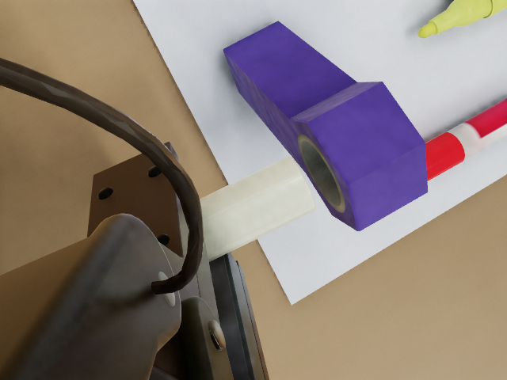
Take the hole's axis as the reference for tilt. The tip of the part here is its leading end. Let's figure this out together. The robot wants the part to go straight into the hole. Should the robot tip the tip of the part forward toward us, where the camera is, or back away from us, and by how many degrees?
Back away from us, 4 degrees.
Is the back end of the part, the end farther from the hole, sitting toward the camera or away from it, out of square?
Away from it
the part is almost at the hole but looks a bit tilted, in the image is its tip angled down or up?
its tip is angled down.
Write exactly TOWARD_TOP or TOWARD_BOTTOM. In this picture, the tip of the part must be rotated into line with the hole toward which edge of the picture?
TOWARD_TOP
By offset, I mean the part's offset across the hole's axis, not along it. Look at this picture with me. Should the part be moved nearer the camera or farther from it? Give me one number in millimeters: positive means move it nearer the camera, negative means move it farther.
-14.2 mm
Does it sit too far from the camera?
No.
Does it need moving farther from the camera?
Yes.
